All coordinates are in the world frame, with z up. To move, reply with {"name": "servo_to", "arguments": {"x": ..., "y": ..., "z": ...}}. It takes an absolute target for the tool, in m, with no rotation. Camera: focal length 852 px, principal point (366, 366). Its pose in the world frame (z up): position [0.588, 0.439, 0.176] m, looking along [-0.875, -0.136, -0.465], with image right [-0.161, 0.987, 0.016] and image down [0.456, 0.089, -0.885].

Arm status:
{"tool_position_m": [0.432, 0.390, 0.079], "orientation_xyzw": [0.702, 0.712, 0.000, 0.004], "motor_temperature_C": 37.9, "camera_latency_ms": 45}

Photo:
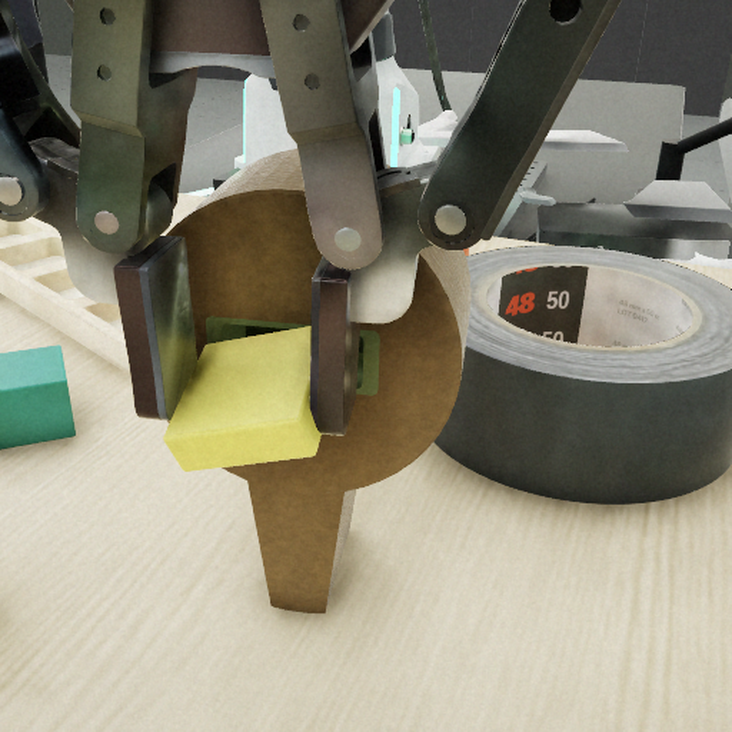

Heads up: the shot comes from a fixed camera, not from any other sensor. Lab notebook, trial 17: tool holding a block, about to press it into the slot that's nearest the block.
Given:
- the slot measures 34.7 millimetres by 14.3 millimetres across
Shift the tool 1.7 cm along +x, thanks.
{"name": "servo_to", "arguments": {"x": 0.449, "y": 0.390, "z": 0.079}}
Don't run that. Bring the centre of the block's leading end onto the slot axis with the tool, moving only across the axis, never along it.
{"name": "servo_to", "arguments": {"x": 0.432, "y": 0.393, "z": 0.075}}
